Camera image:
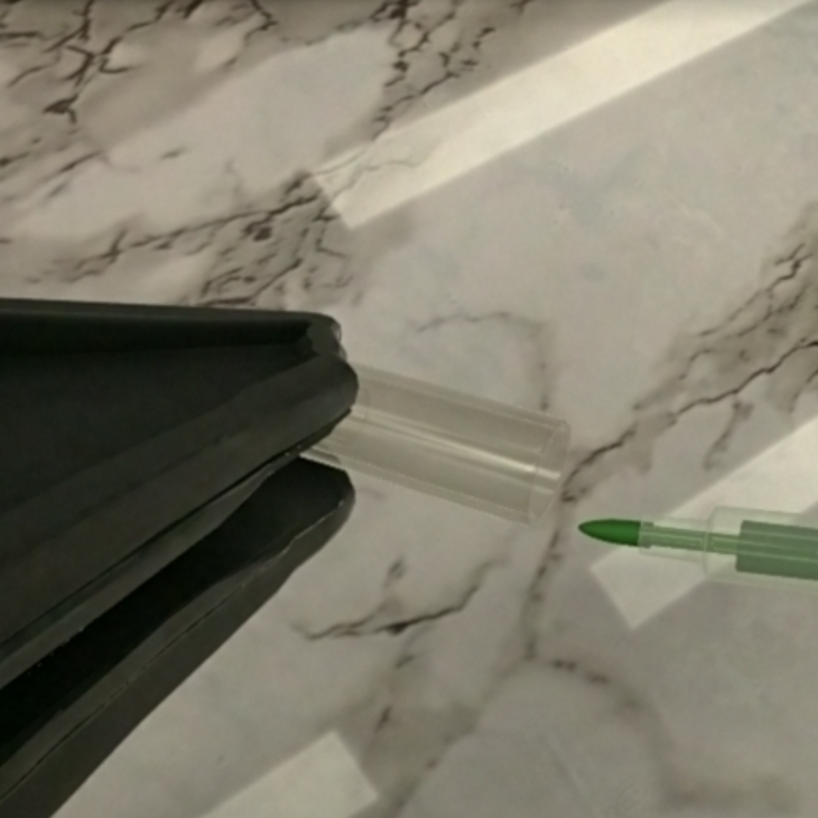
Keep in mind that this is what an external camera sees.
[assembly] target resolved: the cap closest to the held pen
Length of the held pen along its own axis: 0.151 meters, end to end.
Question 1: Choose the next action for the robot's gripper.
Swing the held pen's tail end 10° down in the image and 2° closer to the camera, pivoting on its leading end. Shift the held pen 4.1 mm up in the image and 8.0 mm closer to the camera. Then push it straight in.

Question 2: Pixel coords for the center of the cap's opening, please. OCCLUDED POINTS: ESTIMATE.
[549, 473]

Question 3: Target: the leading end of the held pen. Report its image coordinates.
[577, 527]

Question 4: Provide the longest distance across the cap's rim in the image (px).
93

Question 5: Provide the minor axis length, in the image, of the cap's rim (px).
22

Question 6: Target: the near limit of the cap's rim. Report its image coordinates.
[538, 469]

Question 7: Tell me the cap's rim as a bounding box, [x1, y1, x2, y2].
[531, 430, 566, 517]

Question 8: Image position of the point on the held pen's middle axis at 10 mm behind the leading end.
[679, 538]

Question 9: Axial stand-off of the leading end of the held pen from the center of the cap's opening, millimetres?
2.4 mm

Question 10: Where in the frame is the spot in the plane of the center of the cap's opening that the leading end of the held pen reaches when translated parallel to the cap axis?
[554, 520]

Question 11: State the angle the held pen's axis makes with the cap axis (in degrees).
10

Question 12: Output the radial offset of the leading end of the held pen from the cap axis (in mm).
9.0
